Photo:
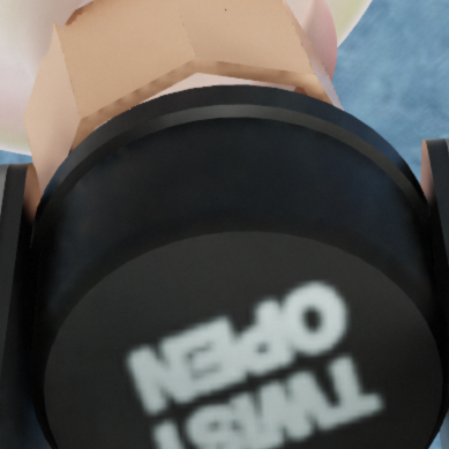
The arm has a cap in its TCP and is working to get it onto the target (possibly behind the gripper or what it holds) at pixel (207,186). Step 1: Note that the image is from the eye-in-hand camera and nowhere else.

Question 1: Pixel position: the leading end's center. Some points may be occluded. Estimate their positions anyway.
(234, 260)

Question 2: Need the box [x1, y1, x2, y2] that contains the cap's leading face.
[29, 84, 435, 416]

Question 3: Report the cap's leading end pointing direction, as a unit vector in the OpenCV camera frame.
[-0.05, -0.52, 0.85]

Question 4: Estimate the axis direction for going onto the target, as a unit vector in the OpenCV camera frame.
[-0.26, -0.63, 0.73]

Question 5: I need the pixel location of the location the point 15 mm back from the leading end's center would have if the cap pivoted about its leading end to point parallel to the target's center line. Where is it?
(279, 395)

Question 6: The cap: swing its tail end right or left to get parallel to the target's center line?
Right

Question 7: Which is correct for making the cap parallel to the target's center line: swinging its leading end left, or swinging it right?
Left

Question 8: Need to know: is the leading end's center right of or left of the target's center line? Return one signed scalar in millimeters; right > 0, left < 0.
0

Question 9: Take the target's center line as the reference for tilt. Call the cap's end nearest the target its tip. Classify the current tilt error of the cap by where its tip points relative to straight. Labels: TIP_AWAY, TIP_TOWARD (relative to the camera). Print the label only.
TIP_AWAY

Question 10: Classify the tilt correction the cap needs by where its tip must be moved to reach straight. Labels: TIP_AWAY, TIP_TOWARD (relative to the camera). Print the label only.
TIP_TOWARD

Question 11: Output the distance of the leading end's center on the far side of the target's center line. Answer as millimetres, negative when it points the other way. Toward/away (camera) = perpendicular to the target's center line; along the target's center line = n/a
0
